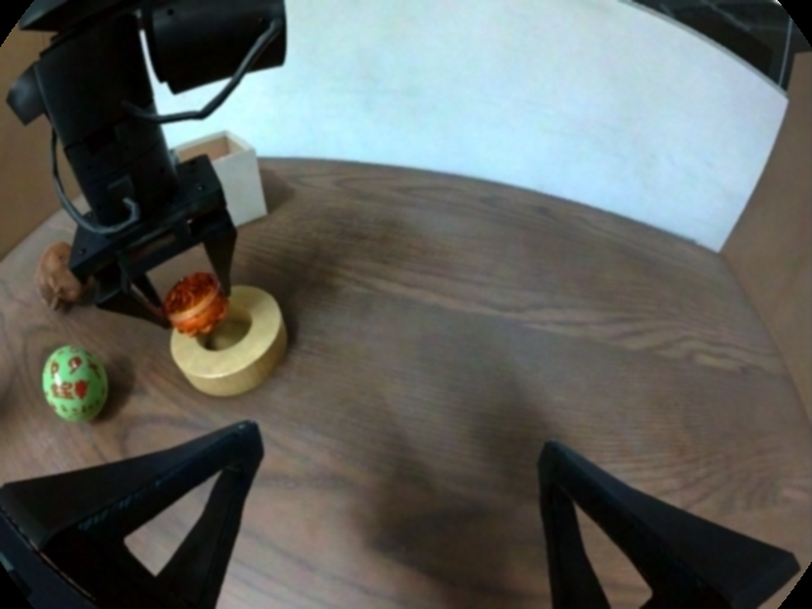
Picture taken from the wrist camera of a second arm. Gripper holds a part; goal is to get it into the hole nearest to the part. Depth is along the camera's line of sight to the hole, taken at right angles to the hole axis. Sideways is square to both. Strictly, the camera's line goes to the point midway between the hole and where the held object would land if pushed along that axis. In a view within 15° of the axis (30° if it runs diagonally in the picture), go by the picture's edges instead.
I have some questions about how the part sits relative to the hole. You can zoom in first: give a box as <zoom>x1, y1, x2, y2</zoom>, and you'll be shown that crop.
<zoom>130, 270, 290, 430</zoom>
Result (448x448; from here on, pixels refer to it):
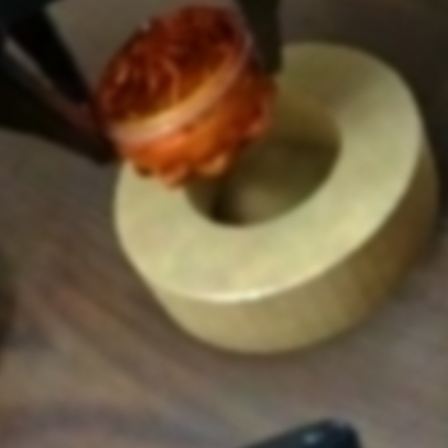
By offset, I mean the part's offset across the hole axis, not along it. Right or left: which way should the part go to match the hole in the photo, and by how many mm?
Right, 11.0 mm
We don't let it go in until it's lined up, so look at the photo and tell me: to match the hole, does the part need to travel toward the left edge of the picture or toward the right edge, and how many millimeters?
Toward the right edge, 11.0 mm
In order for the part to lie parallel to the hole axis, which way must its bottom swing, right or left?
Left
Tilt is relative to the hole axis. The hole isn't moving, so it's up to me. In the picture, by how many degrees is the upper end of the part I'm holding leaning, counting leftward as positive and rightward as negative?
5°
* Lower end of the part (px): (204, 123)
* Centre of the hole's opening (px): (260, 156)
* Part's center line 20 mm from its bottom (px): (173, 72)
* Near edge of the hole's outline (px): (290, 212)
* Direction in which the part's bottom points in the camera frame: [0.06, 0.71, 0.70]
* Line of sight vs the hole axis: 49°
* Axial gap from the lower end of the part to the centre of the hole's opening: 20.2 mm
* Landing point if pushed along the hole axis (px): (228, 171)
